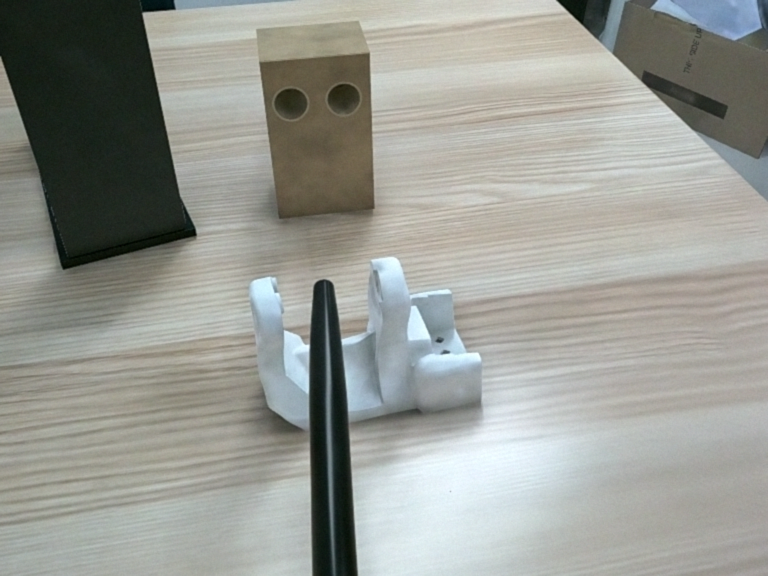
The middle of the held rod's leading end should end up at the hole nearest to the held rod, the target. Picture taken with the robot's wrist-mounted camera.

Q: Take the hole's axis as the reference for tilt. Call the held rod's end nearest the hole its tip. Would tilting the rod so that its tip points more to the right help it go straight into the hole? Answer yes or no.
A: no
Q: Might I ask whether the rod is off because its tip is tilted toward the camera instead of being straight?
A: Yes
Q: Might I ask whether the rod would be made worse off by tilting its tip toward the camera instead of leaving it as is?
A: Yes
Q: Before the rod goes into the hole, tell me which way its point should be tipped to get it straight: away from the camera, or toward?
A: Away
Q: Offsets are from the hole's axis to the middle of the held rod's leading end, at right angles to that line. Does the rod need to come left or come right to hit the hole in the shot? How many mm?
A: Left, 2.0 mm
